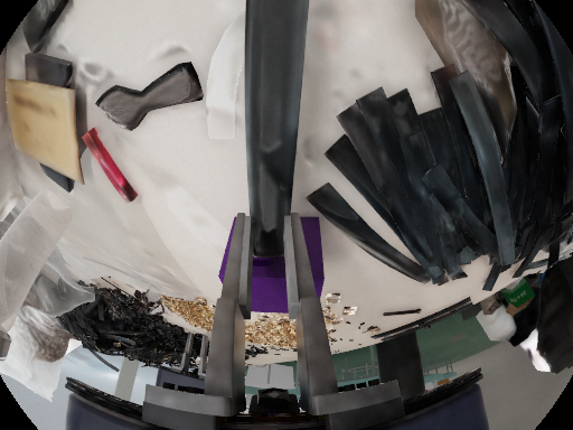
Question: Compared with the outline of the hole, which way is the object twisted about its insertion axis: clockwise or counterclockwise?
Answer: It's twisted counterclockwise.
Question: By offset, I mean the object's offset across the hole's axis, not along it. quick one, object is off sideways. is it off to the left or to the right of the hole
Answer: to the right
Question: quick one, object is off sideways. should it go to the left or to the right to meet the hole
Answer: to the left
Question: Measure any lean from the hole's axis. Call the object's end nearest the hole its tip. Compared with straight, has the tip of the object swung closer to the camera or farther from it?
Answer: farther
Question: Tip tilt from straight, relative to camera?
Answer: 2° away from the camera.
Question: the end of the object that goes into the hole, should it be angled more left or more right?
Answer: right
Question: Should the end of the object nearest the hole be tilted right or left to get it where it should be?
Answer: right
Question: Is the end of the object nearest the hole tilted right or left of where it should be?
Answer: left
